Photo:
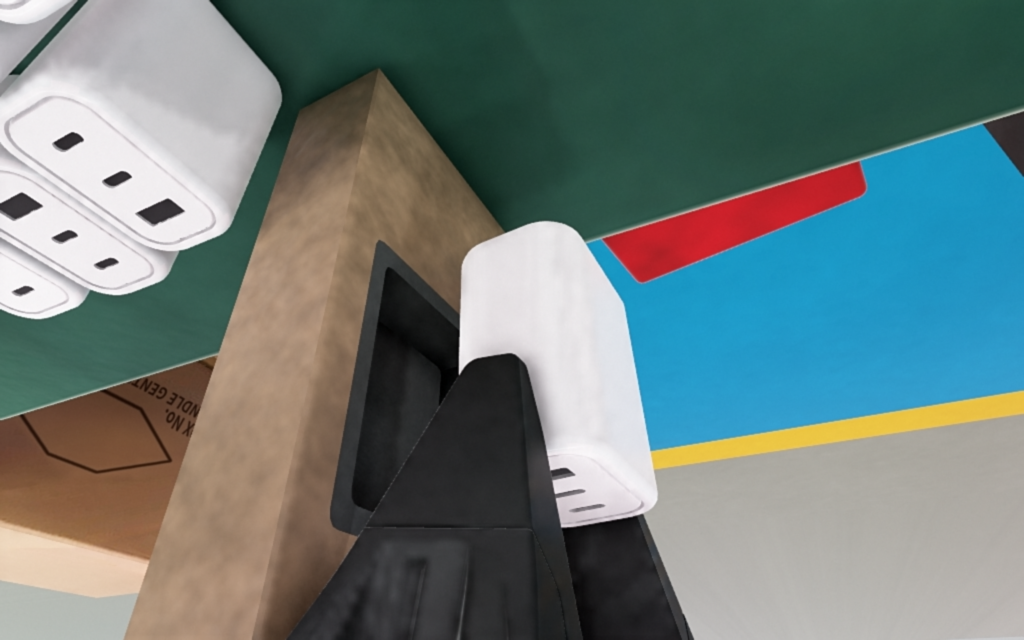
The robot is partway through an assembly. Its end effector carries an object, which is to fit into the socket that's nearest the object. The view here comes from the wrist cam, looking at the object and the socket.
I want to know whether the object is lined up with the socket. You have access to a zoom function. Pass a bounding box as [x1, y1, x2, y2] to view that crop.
[170, 120, 690, 640]
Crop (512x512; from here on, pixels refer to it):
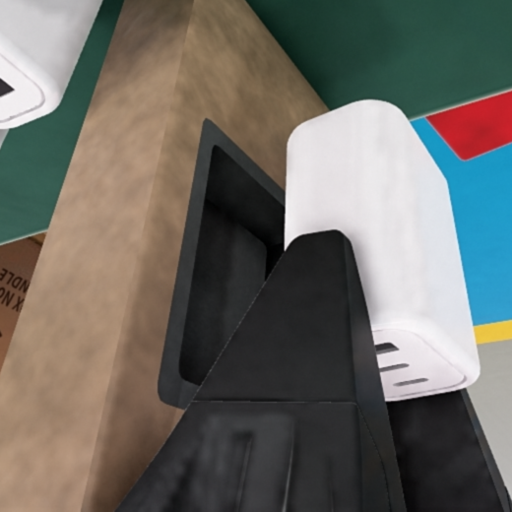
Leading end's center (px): (321, 271)
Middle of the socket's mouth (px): (261, 287)
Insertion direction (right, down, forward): [-0.89, 0.26, 0.38]
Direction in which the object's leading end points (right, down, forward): [-0.88, 0.30, 0.37]
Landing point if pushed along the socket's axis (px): (266, 284)

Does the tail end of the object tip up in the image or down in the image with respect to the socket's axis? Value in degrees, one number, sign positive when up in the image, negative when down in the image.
+2.0

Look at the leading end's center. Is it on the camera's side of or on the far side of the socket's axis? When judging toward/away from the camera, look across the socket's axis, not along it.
Far side

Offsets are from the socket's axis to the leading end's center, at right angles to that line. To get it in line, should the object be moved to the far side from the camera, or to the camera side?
To the camera side, 2 mm.

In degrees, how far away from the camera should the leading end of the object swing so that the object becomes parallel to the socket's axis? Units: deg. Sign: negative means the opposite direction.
+0.2

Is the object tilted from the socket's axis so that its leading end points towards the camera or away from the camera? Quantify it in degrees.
Towards, 0.2 deg

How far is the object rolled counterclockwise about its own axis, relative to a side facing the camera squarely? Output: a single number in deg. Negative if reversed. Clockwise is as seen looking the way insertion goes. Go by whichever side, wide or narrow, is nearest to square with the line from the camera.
-31.2
